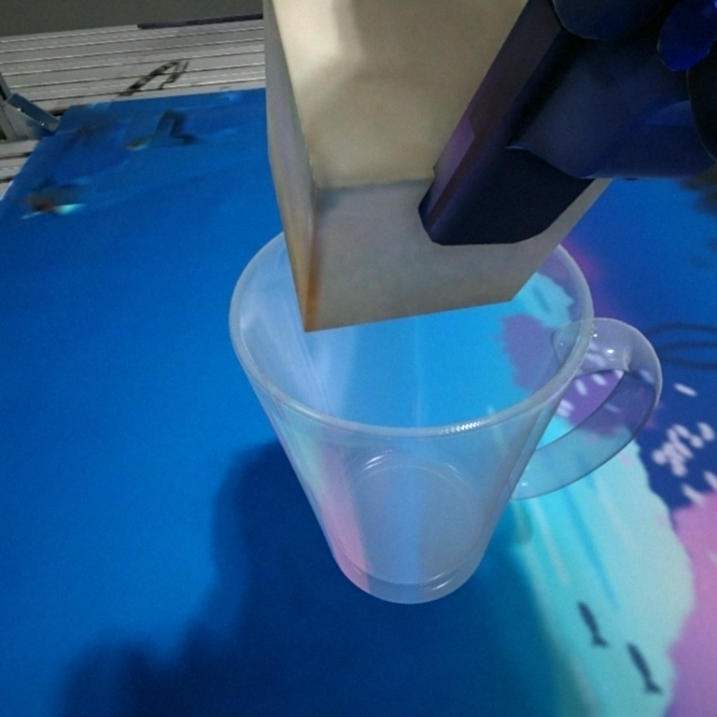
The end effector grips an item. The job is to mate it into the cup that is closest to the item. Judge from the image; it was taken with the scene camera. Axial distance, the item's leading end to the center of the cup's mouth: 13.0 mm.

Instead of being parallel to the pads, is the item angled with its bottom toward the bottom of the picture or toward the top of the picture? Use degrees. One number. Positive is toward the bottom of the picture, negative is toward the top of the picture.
-1
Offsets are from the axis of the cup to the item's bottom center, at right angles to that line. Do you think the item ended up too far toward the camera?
No
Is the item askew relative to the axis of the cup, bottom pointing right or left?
left
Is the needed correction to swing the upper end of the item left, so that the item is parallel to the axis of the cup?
yes
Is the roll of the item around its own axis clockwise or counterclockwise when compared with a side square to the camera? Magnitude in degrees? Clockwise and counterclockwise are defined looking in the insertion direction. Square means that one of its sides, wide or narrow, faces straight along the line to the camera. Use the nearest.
counterclockwise, 27°
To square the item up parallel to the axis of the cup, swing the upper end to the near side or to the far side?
far side
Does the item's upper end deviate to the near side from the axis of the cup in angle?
yes
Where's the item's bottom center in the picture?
[386, 227]
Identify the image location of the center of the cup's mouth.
[406, 288]
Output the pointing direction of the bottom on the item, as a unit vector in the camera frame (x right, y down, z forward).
[-0.12, 0.36, 0.92]
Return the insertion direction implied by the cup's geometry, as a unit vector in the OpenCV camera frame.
[0.06, 0.68, 0.73]
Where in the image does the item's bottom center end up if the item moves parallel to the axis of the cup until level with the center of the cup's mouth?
[387, 269]
